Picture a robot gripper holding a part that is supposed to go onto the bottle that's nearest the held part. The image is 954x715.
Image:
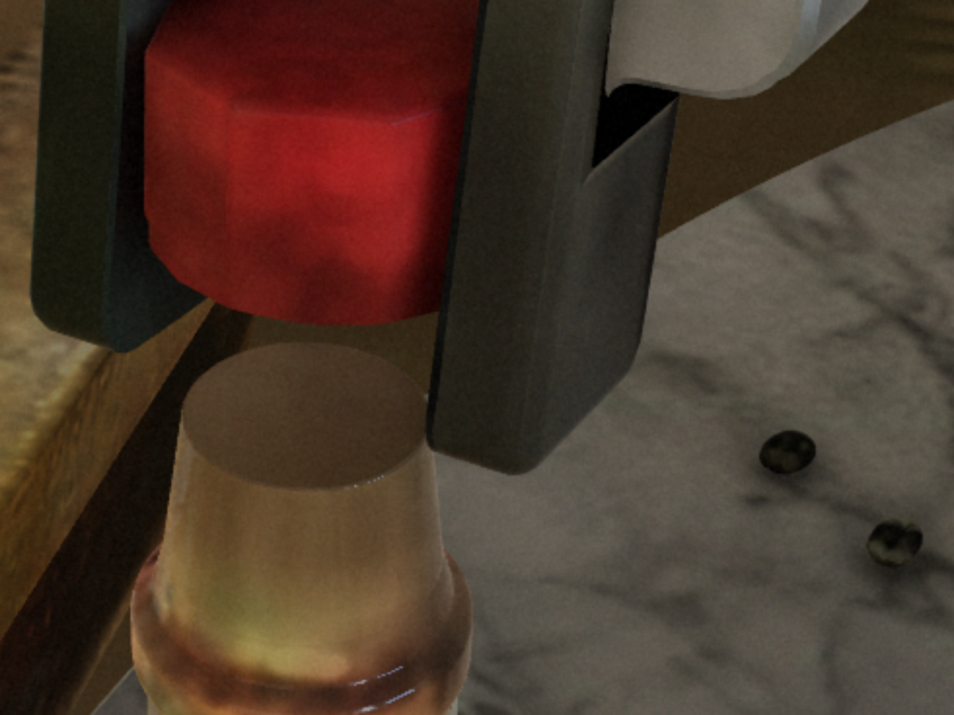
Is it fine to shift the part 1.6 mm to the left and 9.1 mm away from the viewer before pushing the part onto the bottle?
Not yet. Tilt the part's rear end 3° toward the viewer, pivoting on its leading end. Then make that move, and guide it straight on.
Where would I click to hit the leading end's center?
(332, 228)
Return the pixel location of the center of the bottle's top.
(305, 412)
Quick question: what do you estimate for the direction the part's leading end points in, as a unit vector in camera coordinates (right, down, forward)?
[-0.02, 0.89, 0.45]
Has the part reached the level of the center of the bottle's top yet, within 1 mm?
no
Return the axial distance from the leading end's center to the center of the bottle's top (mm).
21.9
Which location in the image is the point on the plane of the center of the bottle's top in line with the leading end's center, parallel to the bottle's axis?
(327, 491)
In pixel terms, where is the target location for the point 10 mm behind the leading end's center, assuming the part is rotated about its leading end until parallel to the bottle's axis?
(335, 97)
